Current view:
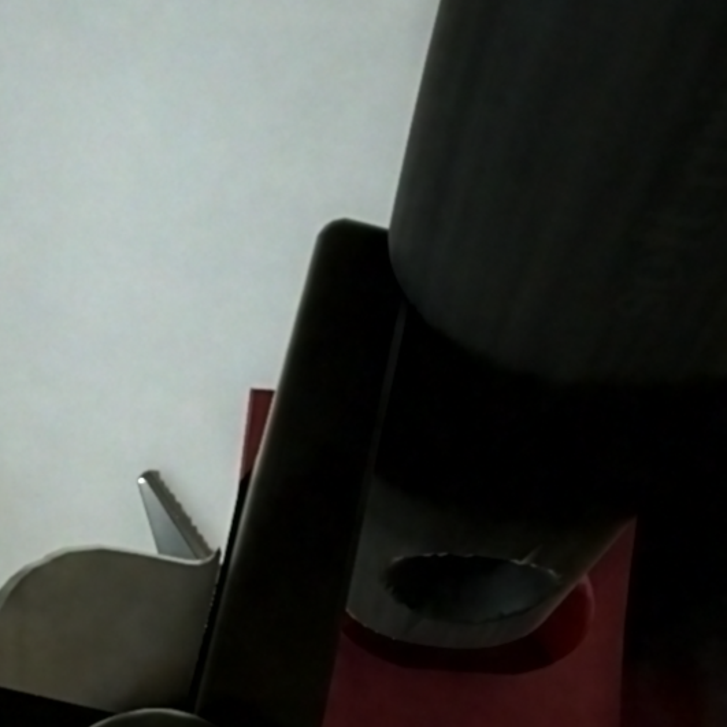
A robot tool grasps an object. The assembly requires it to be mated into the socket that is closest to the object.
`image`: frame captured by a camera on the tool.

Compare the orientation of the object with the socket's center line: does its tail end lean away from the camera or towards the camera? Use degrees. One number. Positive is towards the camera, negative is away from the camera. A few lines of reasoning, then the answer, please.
If it were straight, the object would be seen about 26° from end-on
It's seen about 30° from end-on
Its tail end leans 30 - 26 = 4° away from the camera, so its leading end points towards the camera
Answer: -4
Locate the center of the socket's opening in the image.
(461, 594)
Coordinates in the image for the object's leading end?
(436, 601)
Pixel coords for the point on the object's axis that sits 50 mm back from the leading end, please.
(589, 262)
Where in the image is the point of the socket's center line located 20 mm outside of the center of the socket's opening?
(488, 492)
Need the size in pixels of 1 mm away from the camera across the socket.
9.4
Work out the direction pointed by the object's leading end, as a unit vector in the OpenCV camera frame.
[-0.19, 0.54, 0.82]
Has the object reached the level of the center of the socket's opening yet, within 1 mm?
Yes
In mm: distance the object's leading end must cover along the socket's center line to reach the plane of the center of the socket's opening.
0.5 mm
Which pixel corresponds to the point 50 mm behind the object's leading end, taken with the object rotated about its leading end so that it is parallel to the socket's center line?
(511, 277)
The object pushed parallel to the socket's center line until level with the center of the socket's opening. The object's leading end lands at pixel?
(436, 603)
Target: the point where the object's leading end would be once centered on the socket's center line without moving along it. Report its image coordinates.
(462, 592)
